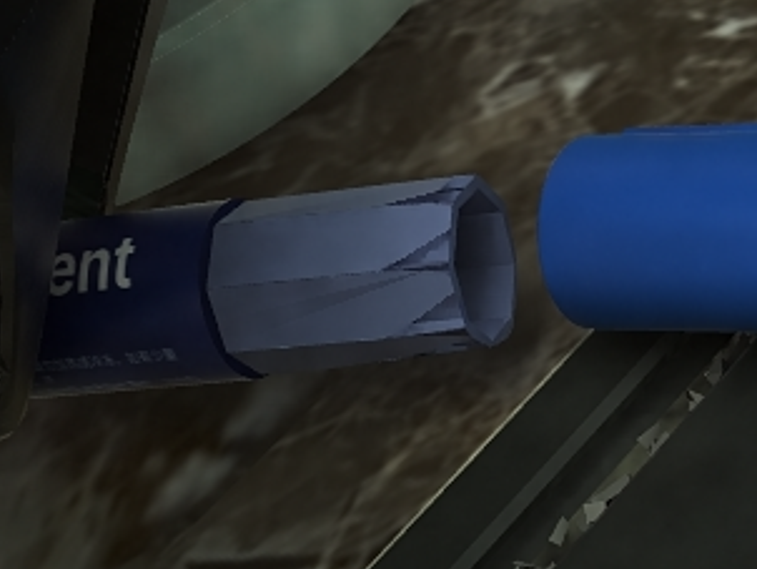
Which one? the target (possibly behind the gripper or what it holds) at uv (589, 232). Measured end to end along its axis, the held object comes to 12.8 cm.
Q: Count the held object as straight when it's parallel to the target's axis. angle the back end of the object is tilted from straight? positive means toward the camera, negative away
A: +12°
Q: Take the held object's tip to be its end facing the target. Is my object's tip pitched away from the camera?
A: Yes.
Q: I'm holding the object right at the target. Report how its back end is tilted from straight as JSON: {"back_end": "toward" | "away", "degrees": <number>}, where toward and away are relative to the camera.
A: {"back_end": "toward", "degrees": 12}
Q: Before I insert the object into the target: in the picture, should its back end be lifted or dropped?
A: Lifted
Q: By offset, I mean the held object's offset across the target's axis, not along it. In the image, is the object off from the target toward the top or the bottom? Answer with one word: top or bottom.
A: bottom
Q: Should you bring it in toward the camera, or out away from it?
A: Out away from it
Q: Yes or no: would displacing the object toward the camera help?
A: No
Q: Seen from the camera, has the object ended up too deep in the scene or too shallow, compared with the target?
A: Too shallow
